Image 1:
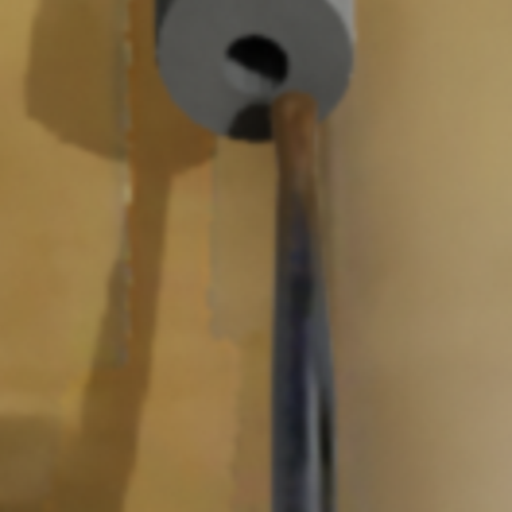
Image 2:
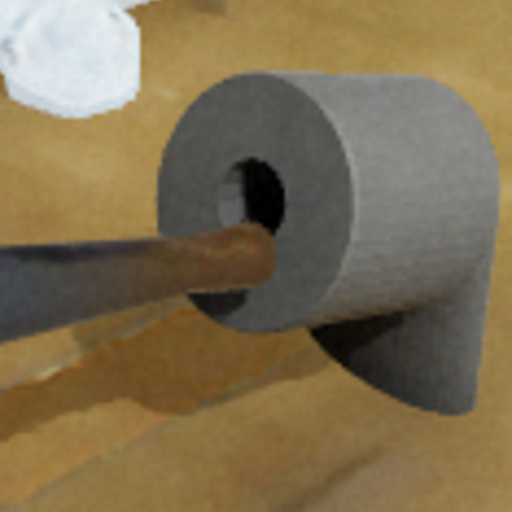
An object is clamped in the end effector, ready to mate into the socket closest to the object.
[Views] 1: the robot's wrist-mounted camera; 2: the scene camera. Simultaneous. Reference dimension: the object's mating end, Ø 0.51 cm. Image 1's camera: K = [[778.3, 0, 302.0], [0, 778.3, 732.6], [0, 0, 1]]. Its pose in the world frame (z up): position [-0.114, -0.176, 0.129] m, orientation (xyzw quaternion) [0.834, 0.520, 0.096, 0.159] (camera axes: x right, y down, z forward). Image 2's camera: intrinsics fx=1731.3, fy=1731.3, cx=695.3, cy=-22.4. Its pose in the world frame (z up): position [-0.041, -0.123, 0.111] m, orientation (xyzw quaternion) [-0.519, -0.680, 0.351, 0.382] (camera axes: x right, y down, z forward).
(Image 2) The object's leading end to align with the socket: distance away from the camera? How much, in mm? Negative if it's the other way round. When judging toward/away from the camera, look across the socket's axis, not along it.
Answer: 2.2
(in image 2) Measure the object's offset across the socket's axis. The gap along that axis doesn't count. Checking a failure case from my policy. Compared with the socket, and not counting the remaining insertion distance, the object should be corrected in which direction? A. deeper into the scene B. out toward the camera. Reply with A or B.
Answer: A
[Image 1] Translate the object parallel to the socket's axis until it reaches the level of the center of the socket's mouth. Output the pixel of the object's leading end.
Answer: [293, 84]
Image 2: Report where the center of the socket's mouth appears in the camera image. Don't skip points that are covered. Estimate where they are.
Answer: [251, 202]
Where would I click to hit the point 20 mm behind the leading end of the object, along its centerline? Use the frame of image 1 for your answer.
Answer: [296, 295]
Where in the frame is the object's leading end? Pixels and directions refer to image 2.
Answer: [250, 254]
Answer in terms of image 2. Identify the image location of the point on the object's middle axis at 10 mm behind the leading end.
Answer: [153, 269]
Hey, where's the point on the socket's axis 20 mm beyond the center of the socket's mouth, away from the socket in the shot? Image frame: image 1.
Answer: [257, 253]
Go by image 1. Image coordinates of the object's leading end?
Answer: [293, 110]
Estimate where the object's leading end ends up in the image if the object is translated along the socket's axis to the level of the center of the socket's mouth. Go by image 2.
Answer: [275, 251]
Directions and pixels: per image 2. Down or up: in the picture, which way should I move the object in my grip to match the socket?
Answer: up
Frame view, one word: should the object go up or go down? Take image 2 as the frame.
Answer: up
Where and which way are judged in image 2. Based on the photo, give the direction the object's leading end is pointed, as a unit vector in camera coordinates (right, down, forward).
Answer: [0.47, 0.04, 0.88]
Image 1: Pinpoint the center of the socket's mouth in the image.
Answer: [255, 65]
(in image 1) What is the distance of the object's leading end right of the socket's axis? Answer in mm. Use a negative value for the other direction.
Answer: 4.0
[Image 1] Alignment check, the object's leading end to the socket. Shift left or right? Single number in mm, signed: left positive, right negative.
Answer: 4.0
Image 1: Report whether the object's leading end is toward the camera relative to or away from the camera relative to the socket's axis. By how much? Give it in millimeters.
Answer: 2.2 mm away
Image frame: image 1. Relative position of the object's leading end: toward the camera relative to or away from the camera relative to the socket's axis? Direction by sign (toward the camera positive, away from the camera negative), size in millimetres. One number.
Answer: -2.2
